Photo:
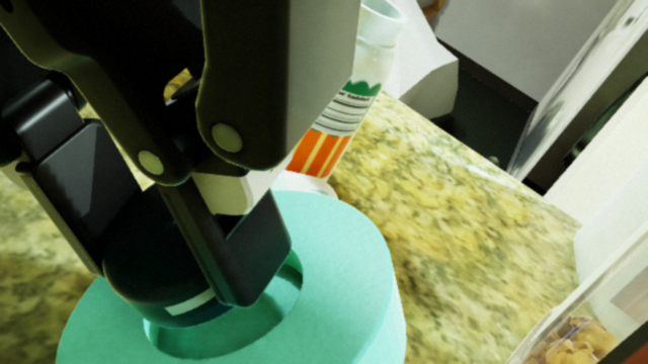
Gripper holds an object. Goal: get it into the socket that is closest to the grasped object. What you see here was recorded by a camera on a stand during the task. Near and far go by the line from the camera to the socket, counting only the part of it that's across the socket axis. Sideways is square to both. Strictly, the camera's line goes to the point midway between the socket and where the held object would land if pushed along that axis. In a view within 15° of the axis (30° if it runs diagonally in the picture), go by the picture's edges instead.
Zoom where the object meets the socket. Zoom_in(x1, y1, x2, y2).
zoom_in(60, 84, 340, 364)
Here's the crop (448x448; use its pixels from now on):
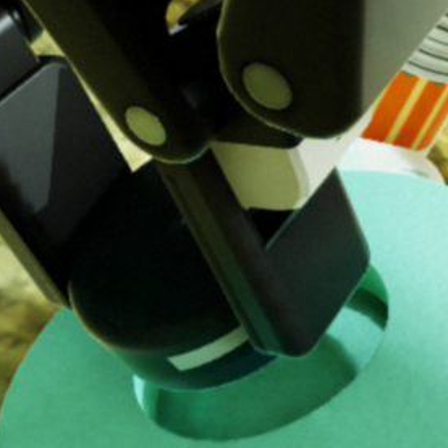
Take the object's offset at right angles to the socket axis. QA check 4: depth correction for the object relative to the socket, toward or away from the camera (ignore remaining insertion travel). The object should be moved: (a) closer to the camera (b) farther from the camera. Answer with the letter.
a
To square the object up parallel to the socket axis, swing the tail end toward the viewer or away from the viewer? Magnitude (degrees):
8° away
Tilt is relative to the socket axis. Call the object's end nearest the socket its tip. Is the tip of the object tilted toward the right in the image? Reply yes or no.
yes
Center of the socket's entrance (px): (261, 331)
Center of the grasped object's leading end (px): (229, 277)
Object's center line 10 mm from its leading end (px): (198, 240)
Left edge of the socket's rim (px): (135, 393)
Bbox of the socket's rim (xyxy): [134, 244, 387, 441]
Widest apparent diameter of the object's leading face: 261 px
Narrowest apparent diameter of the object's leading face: 172 px
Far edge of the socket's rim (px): (228, 262)
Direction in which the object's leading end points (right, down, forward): [0.32, 0.66, 0.68]
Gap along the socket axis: 7.3 mm
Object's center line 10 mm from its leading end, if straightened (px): (206, 229)
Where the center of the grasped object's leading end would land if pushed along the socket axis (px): (244, 309)
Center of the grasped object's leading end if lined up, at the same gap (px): (245, 297)
